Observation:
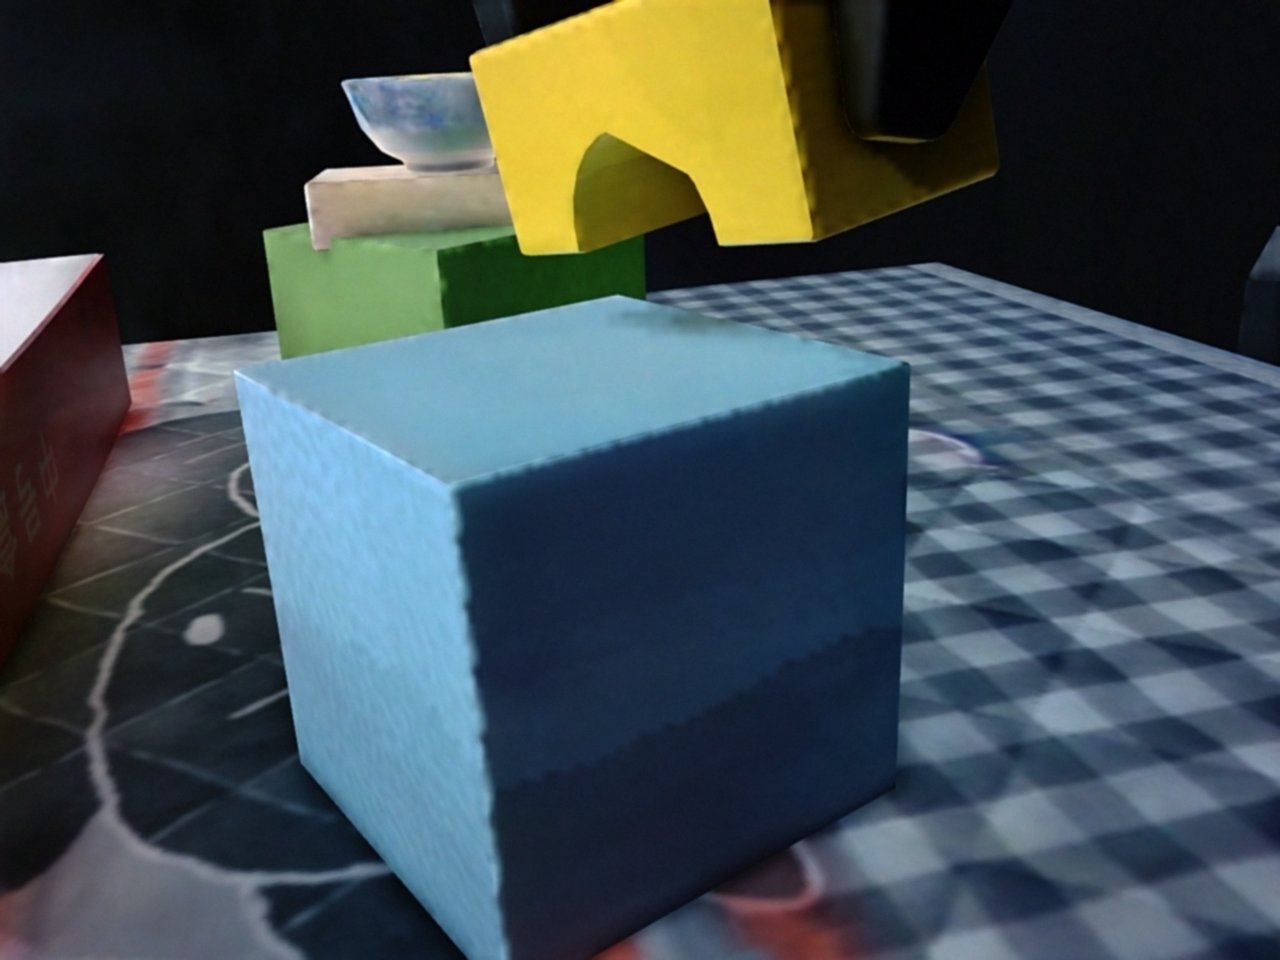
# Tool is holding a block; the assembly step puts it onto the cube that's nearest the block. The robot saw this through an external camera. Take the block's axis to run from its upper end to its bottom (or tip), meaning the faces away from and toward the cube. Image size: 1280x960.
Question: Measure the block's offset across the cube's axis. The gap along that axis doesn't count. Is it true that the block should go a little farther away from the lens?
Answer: No

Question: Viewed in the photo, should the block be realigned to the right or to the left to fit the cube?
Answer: Left

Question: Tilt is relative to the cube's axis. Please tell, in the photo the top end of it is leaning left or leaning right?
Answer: left

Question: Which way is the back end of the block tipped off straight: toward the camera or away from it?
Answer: The back end is tipped away from the camera.
